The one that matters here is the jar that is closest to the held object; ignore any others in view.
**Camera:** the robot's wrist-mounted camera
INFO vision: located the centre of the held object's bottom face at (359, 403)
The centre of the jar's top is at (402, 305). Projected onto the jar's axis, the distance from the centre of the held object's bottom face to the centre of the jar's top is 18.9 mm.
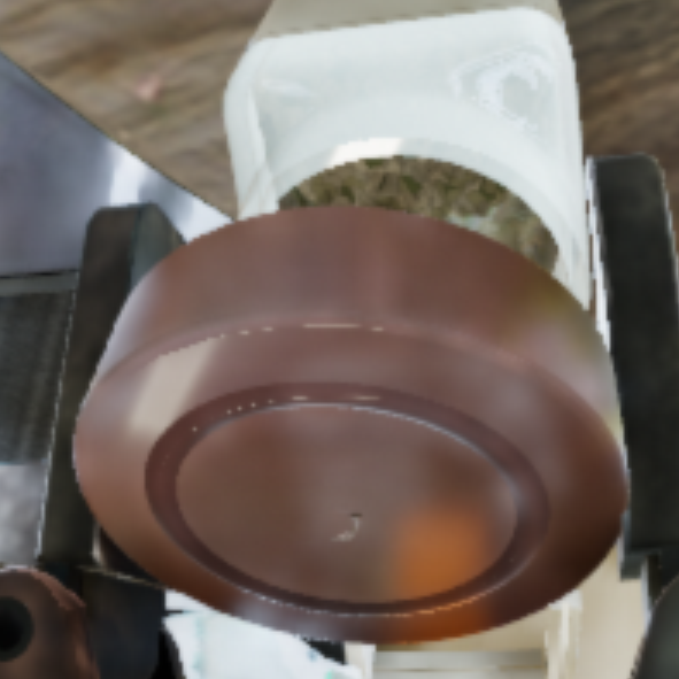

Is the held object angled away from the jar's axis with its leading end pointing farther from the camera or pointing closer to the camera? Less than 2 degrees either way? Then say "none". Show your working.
If it were straight, the held object would be seen about 40° from end-on
It's seen about 49° from end-on
Its tail end leans 49 - 40 = 9° farther from the camera, so its leading end points closer to the camera
Answer: closer

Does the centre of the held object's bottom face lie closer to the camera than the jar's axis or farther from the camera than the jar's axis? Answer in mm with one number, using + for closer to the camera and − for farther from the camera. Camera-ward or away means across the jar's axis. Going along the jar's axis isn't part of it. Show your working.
Leading end at (359, 403), jar at (402, 305)
Gap along the axis ≈ 18.9 mm
Pushed straight on, it lands at (377, 286)
Its miss has a component of 16.2 px closer to the camera
Scale that way ≈ 8.02 px/mm
Offset = 16.2 / 8.02 = 2.0 mm
Answer: +2.0

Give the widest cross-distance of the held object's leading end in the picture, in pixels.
504

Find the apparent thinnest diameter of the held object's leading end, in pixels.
335

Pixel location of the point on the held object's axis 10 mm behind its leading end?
(346, 495)

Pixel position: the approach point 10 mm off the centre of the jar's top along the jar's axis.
(396, 364)

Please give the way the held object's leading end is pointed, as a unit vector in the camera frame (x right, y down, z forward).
[0.10, -0.55, 0.83]
